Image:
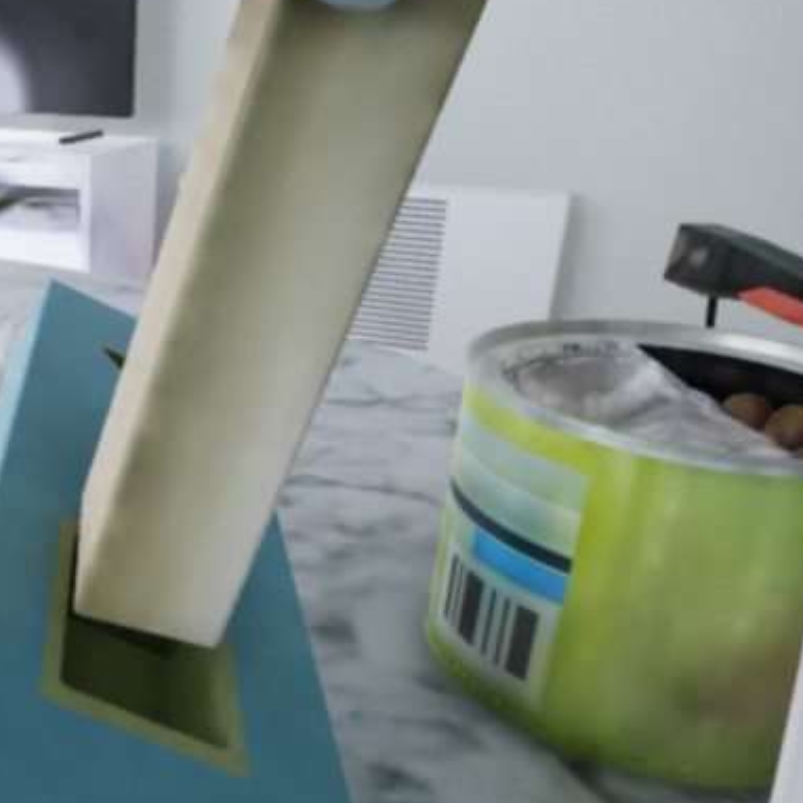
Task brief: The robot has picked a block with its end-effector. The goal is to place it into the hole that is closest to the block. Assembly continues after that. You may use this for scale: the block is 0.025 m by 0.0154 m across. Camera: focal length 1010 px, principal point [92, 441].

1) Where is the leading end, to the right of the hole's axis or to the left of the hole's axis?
left
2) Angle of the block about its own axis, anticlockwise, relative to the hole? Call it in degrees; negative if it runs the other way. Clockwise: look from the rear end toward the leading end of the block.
1
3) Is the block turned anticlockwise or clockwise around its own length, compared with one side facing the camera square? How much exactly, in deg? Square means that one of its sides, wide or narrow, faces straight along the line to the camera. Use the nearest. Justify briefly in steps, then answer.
Across its leading end, its midline runs from [76, 550] to [208, 584]
Square to the camera, that would run from [78, 543] to [207, 591]
So it's rolled about 12° anticlockwise
=> 12 degrees anticlockwise
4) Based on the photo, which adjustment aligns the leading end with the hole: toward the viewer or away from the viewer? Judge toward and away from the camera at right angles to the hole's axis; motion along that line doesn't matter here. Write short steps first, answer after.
Leading end at [142, 567], hole at [144, 630]
Gap along the axis ≈ 2.0 mm
Pushed straight in, it lands at [134, 580]
Its miss has a component of 37.2 px away from the viewer
Scale that way ≈ 4.64 px/mm
Offset = 37.2 / 4.64 = 8.0 mm
=> toward
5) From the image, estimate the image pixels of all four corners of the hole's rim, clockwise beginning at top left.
[74, 531], [210, 590], [230, 752], [58, 683]
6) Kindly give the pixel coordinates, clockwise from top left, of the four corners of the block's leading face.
[81, 496], [200, 527], [217, 653], [71, 616]
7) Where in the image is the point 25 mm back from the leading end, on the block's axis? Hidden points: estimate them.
[214, 368]
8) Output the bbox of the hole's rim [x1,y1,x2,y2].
[58, 531, 230, 752]
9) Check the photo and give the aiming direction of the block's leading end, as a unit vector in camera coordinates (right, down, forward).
[-0.27, 0.86, 0.43]
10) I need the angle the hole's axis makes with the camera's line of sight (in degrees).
59
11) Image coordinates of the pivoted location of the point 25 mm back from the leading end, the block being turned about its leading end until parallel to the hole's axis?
[252, 382]
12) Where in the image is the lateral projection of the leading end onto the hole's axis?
[153, 616]
